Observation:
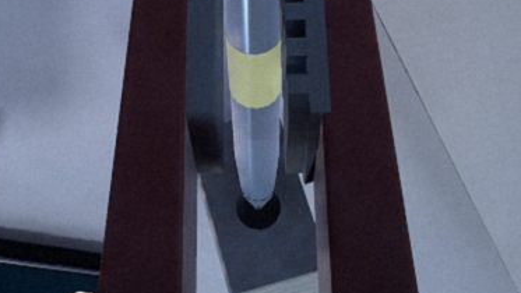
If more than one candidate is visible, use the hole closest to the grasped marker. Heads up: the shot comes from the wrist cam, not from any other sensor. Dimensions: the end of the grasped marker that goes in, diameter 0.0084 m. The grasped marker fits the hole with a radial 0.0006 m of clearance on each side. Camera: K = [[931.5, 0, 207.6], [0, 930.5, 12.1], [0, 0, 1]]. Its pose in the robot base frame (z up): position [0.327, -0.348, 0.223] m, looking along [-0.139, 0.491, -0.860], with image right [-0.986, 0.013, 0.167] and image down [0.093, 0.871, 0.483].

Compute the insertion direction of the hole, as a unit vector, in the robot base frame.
[-0.14, 0.85, -0.51]
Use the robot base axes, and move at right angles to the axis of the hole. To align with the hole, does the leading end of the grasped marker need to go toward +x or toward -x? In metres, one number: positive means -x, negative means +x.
0.0000
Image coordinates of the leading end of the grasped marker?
[258, 204]
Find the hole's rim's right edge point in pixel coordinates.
[280, 206]
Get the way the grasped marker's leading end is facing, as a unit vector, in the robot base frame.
[-0.12, 0.90, -0.43]
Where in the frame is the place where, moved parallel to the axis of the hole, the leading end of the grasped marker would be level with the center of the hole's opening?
[258, 207]
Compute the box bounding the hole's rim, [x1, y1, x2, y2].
[235, 185, 280, 229]
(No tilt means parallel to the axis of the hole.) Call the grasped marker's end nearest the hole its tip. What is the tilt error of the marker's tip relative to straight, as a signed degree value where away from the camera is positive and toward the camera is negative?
-6°
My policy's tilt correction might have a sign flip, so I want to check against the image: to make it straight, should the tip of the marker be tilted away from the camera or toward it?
The tip should be tilted away from the camera.
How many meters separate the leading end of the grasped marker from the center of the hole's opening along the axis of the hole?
0.0025 m
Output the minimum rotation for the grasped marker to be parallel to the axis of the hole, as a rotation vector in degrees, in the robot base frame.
[-5, 0, 2]
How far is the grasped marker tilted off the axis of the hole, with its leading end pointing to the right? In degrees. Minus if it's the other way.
-1
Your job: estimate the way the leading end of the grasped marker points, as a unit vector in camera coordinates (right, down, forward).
[0.05, 0.56, 0.82]
